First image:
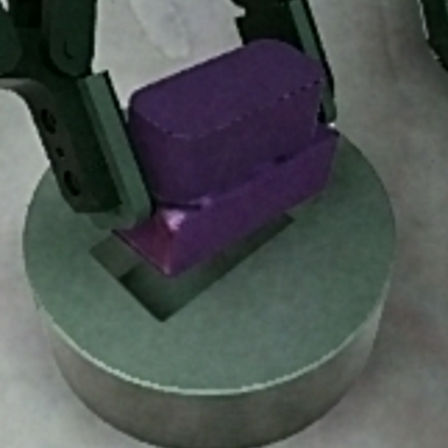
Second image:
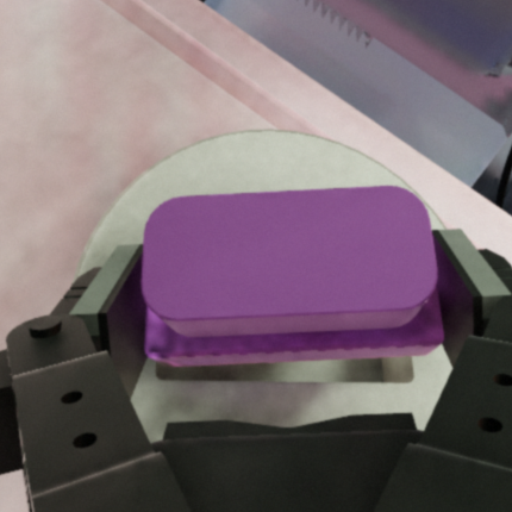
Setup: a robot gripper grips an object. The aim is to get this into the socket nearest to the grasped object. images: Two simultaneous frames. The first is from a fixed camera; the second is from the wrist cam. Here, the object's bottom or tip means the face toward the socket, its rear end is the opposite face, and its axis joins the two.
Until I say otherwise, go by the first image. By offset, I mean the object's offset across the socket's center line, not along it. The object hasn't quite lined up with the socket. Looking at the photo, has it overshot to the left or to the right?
It has overshot to the right.
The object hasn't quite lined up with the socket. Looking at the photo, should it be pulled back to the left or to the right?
It should be pulled back to the left.
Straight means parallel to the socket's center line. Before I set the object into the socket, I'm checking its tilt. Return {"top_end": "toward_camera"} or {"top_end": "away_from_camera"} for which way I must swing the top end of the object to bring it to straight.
{"top_end": "toward_camera"}
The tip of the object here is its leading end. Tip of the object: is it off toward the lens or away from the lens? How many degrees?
Toward the lens, 12°
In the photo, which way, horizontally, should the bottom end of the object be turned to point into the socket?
Right
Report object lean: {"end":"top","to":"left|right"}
{"end":"top","to":"right"}
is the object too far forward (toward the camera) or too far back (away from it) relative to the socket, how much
too far forward, 1 mm
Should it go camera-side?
No.
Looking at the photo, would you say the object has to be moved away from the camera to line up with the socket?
Yes
